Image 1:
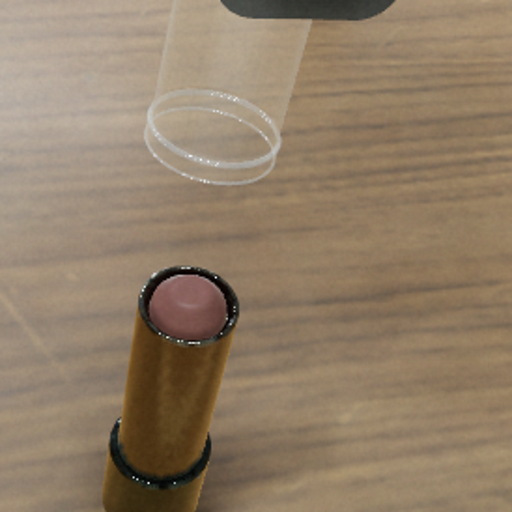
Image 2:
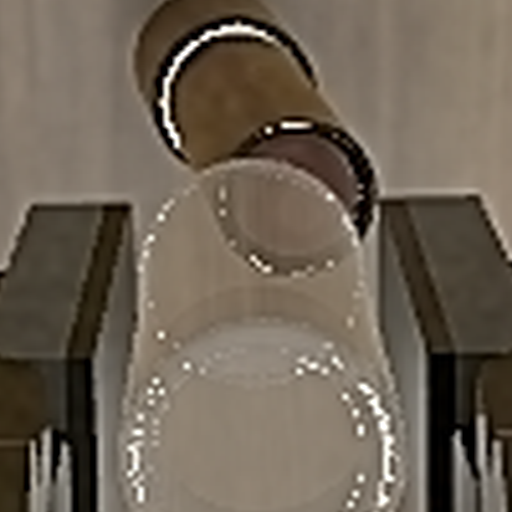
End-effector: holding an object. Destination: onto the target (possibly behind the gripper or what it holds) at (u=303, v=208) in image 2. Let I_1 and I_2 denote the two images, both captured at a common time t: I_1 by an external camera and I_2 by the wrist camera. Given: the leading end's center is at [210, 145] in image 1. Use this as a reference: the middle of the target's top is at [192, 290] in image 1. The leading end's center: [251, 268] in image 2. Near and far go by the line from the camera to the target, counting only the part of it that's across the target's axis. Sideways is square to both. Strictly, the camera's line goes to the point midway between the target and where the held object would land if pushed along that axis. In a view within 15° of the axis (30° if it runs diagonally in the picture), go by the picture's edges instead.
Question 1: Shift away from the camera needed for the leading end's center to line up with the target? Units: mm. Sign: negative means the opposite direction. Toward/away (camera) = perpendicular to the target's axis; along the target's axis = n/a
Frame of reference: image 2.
5.0
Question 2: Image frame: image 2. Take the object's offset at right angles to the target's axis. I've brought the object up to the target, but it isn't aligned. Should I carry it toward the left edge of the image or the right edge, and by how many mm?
The right edge, 6.3 mm
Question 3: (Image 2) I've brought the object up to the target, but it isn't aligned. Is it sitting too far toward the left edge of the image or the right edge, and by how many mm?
The left edge, 6.3 mm
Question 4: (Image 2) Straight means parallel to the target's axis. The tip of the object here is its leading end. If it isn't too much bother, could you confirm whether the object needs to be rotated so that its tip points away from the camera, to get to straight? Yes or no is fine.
No
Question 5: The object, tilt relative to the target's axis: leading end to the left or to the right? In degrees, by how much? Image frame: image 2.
4.6° right
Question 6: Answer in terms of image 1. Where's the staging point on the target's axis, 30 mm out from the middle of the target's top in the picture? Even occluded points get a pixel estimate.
[223, 137]
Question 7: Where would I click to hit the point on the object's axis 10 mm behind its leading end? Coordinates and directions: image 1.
[225, 82]
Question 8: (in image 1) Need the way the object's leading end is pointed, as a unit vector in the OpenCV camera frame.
[-0.25, 0.77, 0.59]
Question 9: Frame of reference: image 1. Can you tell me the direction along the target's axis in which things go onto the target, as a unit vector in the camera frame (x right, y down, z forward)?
[-0.21, 0.67, 0.72]
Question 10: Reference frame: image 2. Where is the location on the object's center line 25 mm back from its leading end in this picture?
[256, 345]
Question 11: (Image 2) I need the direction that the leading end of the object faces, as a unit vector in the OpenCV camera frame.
[0.00, -0.16, 0.99]
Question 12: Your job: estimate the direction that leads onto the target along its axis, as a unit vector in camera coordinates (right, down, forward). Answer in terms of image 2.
[-0.14, -0.24, 0.96]
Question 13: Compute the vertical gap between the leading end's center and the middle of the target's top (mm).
21.2
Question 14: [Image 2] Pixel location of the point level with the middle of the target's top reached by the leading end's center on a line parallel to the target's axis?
[215, 197]
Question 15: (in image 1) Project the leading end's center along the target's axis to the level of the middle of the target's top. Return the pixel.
[190, 248]
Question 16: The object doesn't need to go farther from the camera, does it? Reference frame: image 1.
No, it doesn't.
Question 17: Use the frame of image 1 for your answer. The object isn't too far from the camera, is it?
Yes, it is.
